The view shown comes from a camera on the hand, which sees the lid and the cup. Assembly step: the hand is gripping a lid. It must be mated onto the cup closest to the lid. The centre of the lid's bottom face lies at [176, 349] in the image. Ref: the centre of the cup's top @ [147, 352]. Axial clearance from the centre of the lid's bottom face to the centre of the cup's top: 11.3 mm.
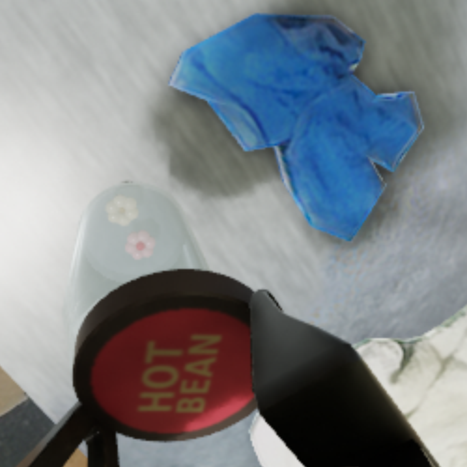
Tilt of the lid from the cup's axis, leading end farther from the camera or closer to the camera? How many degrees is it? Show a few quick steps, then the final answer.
If it were straight, the lid would be seen about 37° from end-on
It's seen about 47° from end-on
Its rear end leans 47 - 37 = 10° farther from the camera, so its leading end points closer to the camera
Final answer: Closer, 10°
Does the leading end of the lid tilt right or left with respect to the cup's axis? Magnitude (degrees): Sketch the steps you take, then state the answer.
Leading end at [176, 349]
10 mm back along its center line: [180, 372]
If it were straight, that would be at [180, 368]
The difference has a component of 1.0 px left
At about 2.97 px/mm, that's 1.0 / 2.97 = 0.3 mm
Its rear end leans asin(0.3 / 10) = 2° that way, so its leading end points right
Final answer: Right, 2°
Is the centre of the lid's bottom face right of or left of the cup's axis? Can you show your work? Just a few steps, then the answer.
Leading end at [176, 349], cup at [147, 352]
Gap along the axis ≈ 11.3 mm
Pushed straight on, it lands at [172, 331]
Its miss has a component of 28.0 px right
Scale that way ≈ 2.62 px/mm
Offset = 28.0 / 2.62 = 10.7 mm
Final answer: Right
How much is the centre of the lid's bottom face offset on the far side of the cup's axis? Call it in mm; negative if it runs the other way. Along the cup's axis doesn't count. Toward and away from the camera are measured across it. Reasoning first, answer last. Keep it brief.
Leading end at [176, 349], cup at [147, 352]
Gap along the axis ≈ 11.3 mm
Pushed straight on, it lands at [172, 331]
Its miss has a component of 16.4 px closer to the camera
Scale that way ≈ 2.22 px/mm
Offset = 16.4 / 2.22 = 7.4 mm
Final answer: -7.4
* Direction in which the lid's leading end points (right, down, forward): [-0.11, -0.47, 0.88]
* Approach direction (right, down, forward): [-0.12, -0.30, 0.95]
